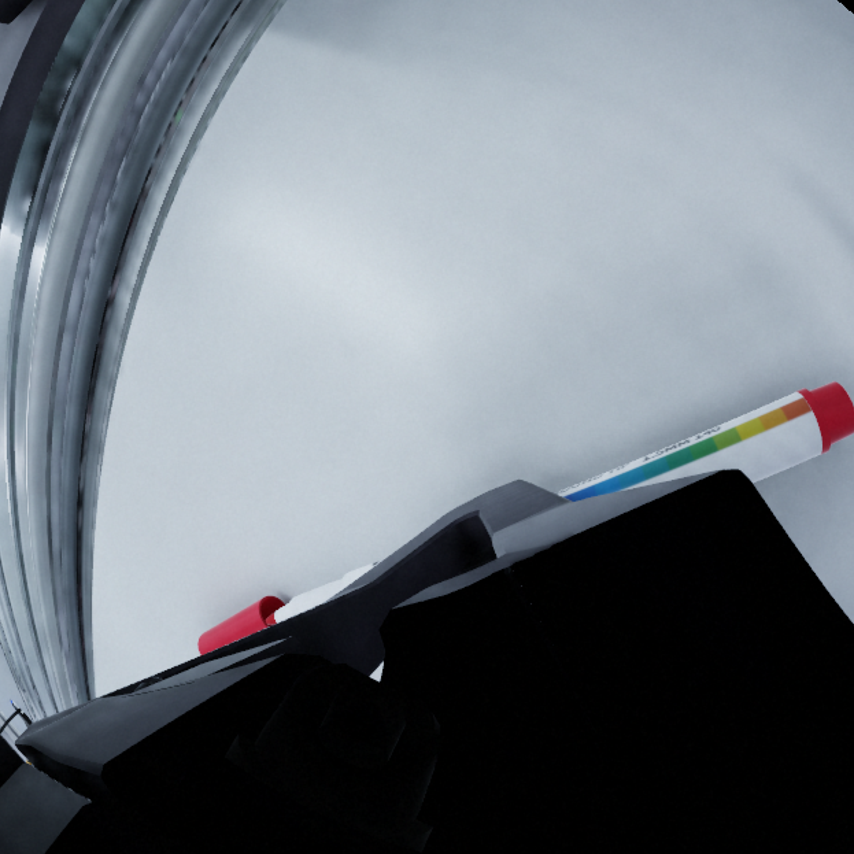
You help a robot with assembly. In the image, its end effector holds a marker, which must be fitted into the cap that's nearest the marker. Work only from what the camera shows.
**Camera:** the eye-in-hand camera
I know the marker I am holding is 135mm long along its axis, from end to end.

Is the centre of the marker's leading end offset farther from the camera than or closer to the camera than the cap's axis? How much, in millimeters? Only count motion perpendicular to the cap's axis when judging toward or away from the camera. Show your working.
Leading end at (267, 621), cap at (274, 613)
Gap along the axis ≈ 0.9 mm
Pushed straight in, it lands at (265, 622)
Its miss has a component of 12.6 px closer to the camera
Scale that way ≈ 2.73 px/mm
Offset = 12.6 / 2.73 = 4.6 mm
Answer: closer, 4.6 mm
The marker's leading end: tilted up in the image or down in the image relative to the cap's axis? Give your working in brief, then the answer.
Leading end at (267, 621)
50 mm back along its center line: (407, 576)
If it were straight, that would be at (400, 545)
The difference has a component of 29.7 px down in the image
At about 4.91 px/mm, that's 29.7 / 4.91 = 6.0 mm
Its back end leans asin(6.0 / 50) = 7° that way, so its leading end points up in the image
Answer: up
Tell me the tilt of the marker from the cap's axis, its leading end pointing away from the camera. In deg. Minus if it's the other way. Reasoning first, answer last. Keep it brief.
Leading end at (267, 621)
50 mm back along its center line: (407, 576)
If it were straight, that would be at (400, 545)
The difference has a component of 7.3 px closer to the camera
At about 2.69 px/mm, that's 7.3 / 2.69 = 2.7 mm
Its back end leans asin(2.7 / 50) = 3° that way, so its leading end points farther from the camera
Answer: 3
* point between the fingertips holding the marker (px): (511, 528)
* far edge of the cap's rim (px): (285, 607)
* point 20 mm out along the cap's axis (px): (317, 588)
